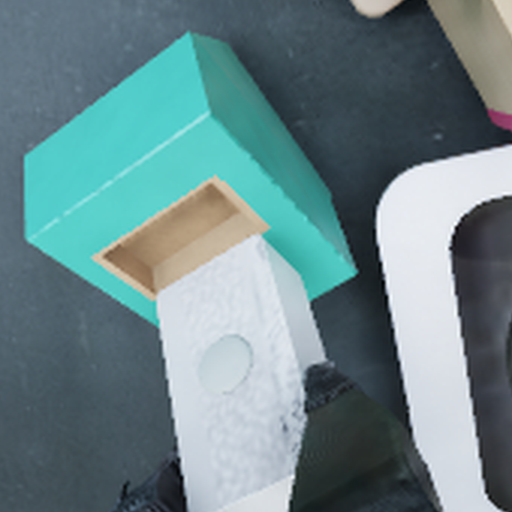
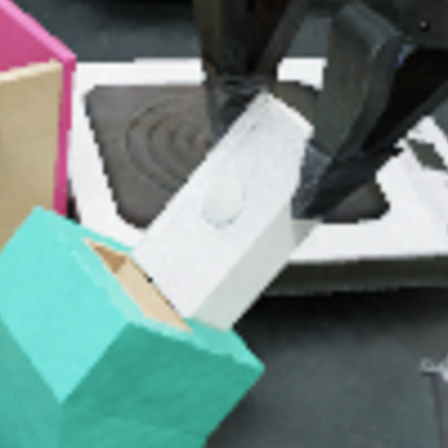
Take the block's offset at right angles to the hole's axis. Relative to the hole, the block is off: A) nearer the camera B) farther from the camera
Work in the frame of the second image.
B
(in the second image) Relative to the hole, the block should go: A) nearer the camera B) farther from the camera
A
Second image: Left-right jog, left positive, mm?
11.6 mm
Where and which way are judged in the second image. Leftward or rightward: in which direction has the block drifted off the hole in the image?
Rightward
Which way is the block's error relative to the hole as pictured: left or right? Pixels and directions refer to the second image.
Right
